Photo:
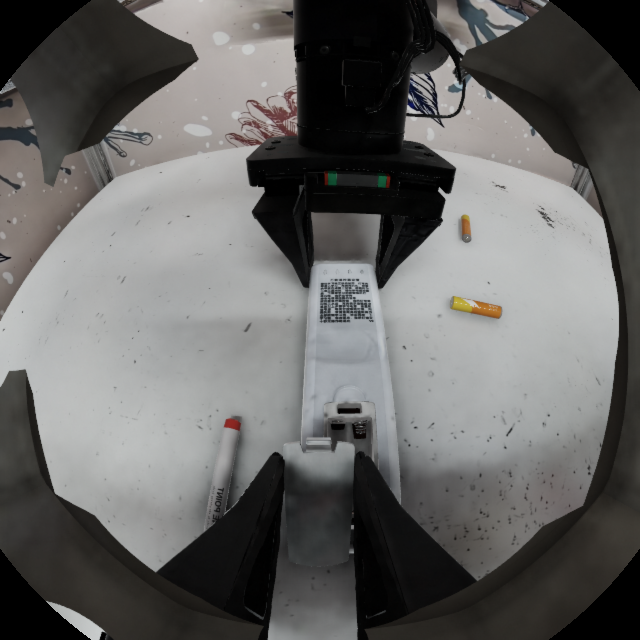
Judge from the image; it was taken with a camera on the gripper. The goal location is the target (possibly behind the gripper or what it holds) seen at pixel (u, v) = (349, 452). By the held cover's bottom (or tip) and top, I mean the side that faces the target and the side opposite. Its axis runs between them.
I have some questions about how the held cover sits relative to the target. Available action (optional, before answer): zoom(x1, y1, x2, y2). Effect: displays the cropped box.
zoom(150, 270, 480, 600)
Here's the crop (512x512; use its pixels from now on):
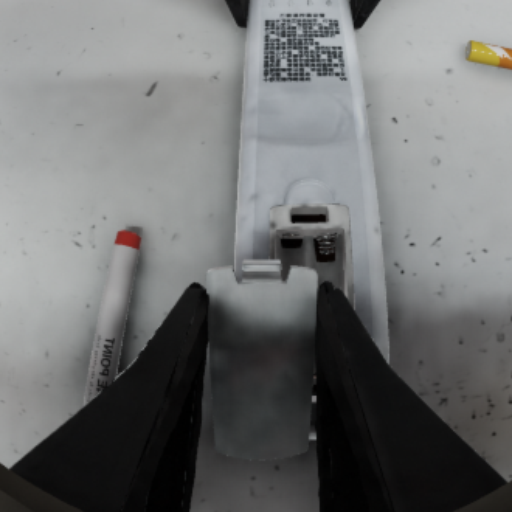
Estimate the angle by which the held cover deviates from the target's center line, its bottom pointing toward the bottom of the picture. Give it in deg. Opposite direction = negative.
-31
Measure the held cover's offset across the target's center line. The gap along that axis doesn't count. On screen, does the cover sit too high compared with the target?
Yes
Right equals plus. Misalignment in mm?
-13.4 mm
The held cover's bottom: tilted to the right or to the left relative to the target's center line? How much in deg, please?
Left, 2 degrees
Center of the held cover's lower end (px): (261, 262)
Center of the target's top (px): (308, 282)
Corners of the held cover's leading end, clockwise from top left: (243, 258), (279, 258), (279, 266), (243, 266)
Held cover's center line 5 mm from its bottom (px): (261, 269)
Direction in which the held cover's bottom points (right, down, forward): [-0.02, 0.09, 1.00]
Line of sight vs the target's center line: 9 degrees
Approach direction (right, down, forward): [0.02, 0.59, 0.81]
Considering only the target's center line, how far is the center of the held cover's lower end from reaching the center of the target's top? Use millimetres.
Hard to tell when looking along the axis: roughly 20 to 34 mm. A look from the side would settle it.
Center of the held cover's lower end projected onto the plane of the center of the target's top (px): (263, 277)
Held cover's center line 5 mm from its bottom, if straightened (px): (260, 258)
